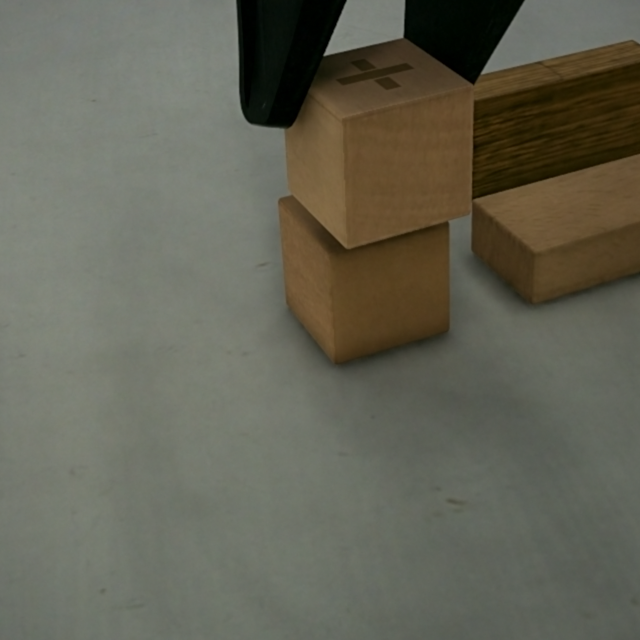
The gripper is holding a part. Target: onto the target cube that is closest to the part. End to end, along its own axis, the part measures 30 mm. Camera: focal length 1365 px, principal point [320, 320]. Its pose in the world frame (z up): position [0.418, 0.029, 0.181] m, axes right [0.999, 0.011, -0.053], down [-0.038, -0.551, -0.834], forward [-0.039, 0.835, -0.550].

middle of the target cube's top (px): [361, 209]
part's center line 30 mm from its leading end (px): [375, 74]
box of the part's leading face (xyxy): [286, 160, 472, 251]
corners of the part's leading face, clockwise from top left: [286, 191], [405, 160], [472, 215], [346, 251]
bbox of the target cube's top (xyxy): [275, 167, 452, 255]
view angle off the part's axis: 61 deg
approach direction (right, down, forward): [0.05, 0.83, 0.55]
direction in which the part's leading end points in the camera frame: [0.04, 0.83, 0.55]
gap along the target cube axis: 8.7 mm
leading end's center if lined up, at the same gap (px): [360, 175]
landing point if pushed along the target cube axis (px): [379, 238]
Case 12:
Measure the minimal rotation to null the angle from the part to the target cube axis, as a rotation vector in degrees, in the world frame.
[0, -1, 0]
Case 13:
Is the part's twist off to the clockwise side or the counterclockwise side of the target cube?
counterclockwise
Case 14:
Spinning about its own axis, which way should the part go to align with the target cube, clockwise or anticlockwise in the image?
It should go clockwise.
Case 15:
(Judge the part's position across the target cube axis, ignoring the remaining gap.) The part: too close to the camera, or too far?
Too close
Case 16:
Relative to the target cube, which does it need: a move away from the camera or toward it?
away
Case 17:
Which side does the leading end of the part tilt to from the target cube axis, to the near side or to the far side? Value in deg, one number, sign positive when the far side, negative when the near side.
0
